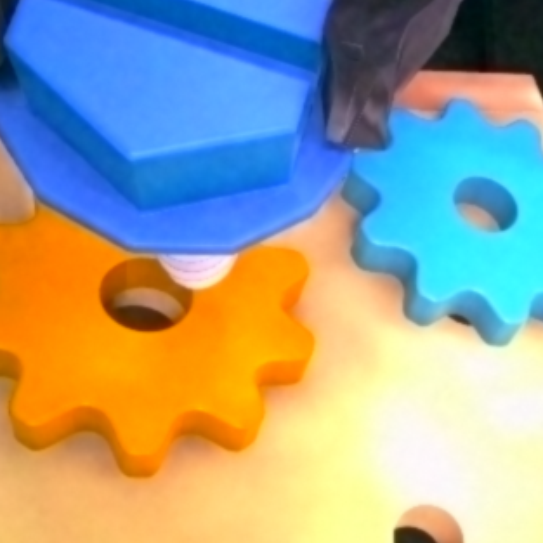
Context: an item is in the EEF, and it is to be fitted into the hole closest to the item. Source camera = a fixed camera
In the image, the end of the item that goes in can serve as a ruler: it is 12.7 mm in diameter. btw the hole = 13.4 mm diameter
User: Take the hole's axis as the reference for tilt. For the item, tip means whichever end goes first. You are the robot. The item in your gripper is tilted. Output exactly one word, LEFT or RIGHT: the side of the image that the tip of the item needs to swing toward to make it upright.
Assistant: LEFT
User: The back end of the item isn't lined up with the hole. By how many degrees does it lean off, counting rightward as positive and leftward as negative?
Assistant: -5°
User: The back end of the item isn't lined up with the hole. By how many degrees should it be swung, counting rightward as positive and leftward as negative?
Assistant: +5°
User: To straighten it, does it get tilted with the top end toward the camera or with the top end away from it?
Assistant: Top away
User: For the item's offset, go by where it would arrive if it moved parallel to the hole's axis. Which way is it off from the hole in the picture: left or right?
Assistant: Right
